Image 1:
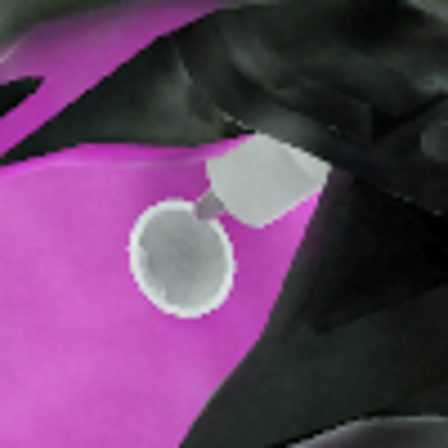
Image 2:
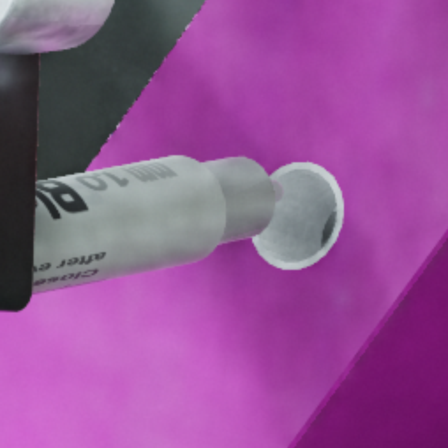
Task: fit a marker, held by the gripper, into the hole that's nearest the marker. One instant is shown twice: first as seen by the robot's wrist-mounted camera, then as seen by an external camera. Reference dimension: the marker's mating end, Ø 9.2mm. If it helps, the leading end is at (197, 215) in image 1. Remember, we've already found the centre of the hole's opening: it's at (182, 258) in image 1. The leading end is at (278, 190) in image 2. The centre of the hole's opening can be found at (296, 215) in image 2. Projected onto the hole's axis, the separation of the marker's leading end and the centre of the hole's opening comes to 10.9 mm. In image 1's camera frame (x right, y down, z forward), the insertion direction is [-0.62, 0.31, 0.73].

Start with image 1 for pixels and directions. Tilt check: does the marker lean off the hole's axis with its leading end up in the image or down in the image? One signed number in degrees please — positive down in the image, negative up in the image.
6
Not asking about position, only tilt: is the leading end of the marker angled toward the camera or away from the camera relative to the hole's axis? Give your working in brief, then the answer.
Leading end at (197, 215)
10 mm back along its center line: (263, 169)
If it were straight, that would be at (248, 189)
The difference has a component of 24.9 px away from the camera
At about 8.41 px/mm, that's 24.9 / 8.41 = 3.0 mm
Its back end leans asin(3.0 / 10) = 17° that way, so its leading end points toward the camera
Answer: toward
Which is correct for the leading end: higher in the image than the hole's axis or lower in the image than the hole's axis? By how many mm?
higher, 3.3 mm
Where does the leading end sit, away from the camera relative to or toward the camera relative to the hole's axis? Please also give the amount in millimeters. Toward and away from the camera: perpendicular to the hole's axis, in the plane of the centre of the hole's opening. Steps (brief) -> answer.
Image 1: leading end at (197, 215), hole at (182, 258)
Image 2: leading end at (278, 190), hole at (296, 215)
Let g be the gap along the axis, d the offset away from image 1's camera, and s the offset downward in image 1
s ≈ -3.3 mm
In image 1 it looks 3.2 mm out along the axis: 0.53 g + 0.85 d + 0.02 s = 3.2
In image 2 it looks -2.0 mm across the axis (down is positive): 0.97 d - 0.26 s = -2.0
Solving: g = 10.9 mm, d = -2.9 mm
Answer: toward, 2.9 mm
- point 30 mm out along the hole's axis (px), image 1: (339, 183)
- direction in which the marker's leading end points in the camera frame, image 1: [-0.73, 0.48, 0.48]
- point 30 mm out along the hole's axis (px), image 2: (152, 163)
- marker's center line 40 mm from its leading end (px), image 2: (55, 233)
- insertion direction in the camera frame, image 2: [0.60, 0.20, 0.77]
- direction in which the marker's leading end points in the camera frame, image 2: [0.66, -0.11, 0.74]
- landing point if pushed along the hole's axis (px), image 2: (329, 209)
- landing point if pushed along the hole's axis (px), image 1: (147, 240)
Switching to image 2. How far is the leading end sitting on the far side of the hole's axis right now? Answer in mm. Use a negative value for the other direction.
-4.0
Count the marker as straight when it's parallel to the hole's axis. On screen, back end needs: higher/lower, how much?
Higher, 18°
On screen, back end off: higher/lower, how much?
Lower, 18°
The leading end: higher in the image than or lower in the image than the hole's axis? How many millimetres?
higher, 2.0 mm
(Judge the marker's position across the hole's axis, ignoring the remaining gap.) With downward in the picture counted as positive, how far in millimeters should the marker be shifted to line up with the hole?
+2.0 mm
